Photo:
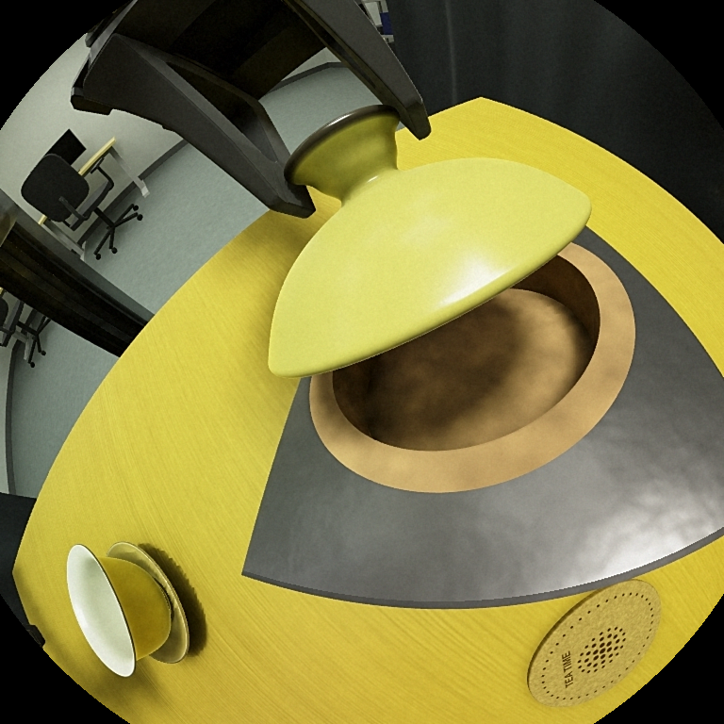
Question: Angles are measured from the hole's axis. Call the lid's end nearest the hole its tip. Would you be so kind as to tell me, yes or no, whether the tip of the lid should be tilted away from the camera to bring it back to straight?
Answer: Yes
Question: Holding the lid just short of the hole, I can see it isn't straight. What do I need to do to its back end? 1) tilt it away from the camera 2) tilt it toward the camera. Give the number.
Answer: 2
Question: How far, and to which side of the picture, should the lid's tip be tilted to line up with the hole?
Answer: 3° to the left
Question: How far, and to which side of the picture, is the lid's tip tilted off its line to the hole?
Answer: 3° to the right
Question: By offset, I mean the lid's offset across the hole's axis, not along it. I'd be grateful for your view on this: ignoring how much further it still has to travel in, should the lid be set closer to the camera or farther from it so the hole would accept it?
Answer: farther
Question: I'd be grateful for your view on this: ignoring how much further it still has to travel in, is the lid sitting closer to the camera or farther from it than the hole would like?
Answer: closer
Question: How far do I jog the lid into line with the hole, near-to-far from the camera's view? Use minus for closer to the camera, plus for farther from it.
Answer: +5.6 mm
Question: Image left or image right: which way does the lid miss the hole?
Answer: Image left
